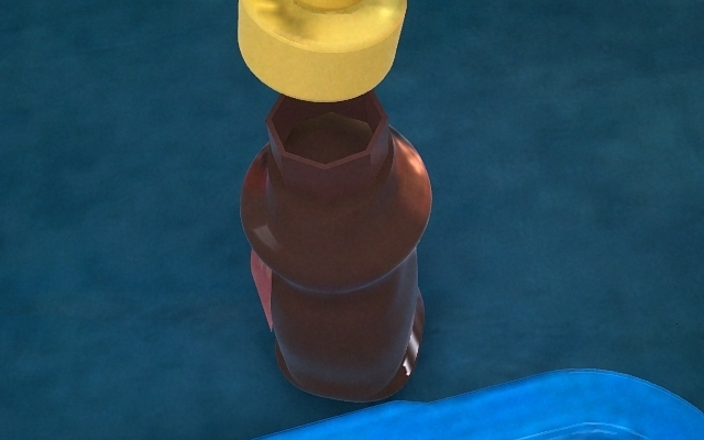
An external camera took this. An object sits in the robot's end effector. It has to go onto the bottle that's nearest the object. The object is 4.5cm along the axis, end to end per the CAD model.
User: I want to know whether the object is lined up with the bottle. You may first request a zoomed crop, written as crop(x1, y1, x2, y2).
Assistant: crop(230, 0, 470, 240)
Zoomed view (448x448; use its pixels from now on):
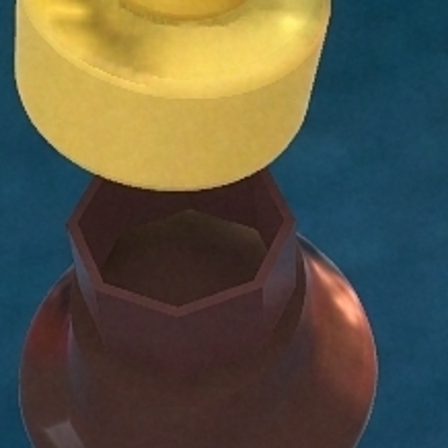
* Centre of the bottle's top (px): [181, 220]
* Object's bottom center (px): [162, 85]
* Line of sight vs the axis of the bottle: 38°
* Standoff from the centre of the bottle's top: 19 mm
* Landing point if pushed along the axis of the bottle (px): [174, 186]
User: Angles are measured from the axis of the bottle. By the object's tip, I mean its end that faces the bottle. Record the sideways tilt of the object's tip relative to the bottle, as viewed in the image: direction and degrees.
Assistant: Left, 10°
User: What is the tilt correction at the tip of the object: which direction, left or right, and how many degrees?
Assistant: Right, 10°
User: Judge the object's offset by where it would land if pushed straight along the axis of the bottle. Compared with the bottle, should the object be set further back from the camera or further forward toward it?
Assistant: Further forward
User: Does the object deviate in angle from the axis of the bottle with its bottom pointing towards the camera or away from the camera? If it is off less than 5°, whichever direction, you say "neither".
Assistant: neither
